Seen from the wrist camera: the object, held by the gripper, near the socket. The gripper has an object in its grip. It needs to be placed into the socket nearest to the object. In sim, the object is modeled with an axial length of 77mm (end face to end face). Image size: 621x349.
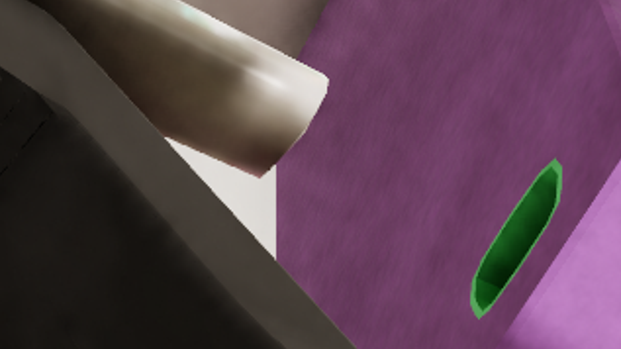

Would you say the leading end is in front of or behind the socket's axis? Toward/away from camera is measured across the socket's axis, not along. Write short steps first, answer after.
Leading end at [304, 132], socket at [515, 239]
Gap along the axis ≈ 15.3 mm
Pushed straight in, it lands at [525, 227]
Its miss has a component of 4.0 px toward the viewer
Scale that way ≈ 5.78 px/mm
Offset = 4.0 / 5.78 = 0.7 mm
Answer: in front
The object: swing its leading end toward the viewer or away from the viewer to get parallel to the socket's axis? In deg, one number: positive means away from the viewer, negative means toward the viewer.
-11
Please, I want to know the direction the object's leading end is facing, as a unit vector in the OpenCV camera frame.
[0.82, 0.38, 0.43]
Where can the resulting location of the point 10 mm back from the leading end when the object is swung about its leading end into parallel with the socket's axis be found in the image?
[150, 65]
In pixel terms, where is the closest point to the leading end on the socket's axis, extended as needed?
[295, 144]
